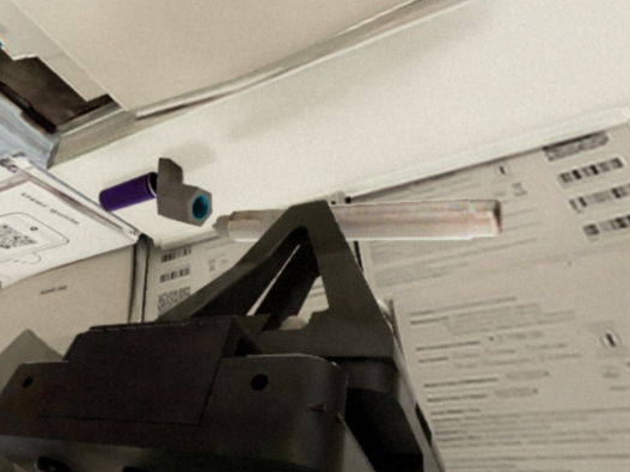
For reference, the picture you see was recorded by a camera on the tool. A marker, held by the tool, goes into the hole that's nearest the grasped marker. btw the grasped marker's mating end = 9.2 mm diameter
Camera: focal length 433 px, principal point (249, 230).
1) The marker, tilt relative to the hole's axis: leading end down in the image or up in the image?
Down

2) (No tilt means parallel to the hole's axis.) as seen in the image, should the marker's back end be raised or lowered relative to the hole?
it should be lowered.

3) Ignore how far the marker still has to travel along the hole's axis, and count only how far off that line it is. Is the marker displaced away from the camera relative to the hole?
No

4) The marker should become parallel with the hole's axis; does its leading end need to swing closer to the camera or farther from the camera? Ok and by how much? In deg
Closer, 3°
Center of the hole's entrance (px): (200, 207)
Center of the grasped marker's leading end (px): (212, 226)
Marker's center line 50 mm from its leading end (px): (319, 223)
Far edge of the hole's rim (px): (207, 209)
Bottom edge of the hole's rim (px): (197, 219)
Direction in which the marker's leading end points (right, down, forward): [-0.82, 0.02, 0.57]
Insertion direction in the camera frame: [-0.81, -0.20, 0.55]

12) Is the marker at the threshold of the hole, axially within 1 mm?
No
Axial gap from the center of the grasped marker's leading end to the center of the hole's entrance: 1.09 cm
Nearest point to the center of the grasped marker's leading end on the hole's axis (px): (219, 211)
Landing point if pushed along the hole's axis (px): (193, 221)
